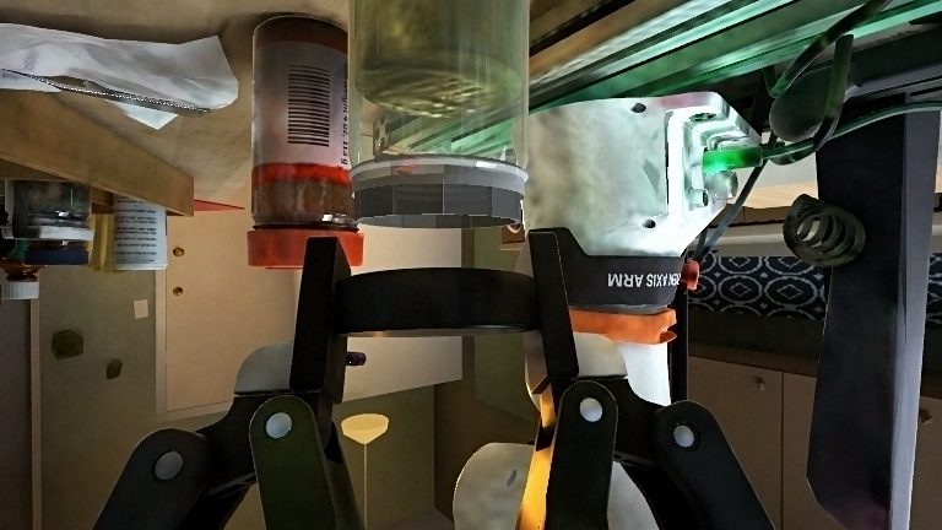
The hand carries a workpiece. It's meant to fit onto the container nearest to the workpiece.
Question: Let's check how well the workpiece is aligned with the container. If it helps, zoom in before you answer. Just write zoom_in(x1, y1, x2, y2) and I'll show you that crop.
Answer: zoom_in(300, 110, 590, 400)
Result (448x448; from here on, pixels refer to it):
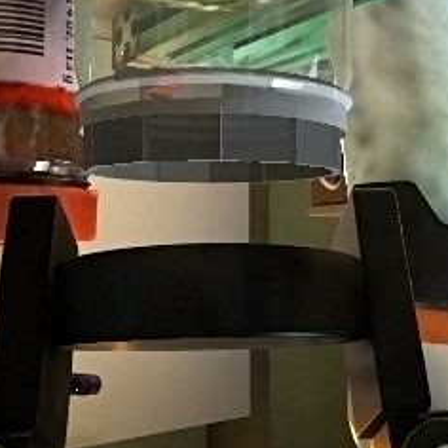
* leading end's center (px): (211,269)
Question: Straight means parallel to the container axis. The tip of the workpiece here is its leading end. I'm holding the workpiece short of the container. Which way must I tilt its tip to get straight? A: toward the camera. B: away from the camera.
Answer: A
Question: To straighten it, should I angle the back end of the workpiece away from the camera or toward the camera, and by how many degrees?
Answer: Away from the camera, 11 degrees
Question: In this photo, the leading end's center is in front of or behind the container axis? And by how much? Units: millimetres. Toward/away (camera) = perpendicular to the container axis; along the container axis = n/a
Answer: Hard to tell from this view: probably between 8.0 mm in front and 8.0 mm behind. I'd look again from closer, or from another side.
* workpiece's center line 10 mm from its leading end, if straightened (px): (211,329)
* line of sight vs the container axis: 85°
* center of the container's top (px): (213,173)
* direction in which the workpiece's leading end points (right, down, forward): [-0.03, -0.98, 0.18]
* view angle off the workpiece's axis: 82°
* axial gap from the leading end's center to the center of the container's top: 16.4 mm
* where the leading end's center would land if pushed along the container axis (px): (211,171)
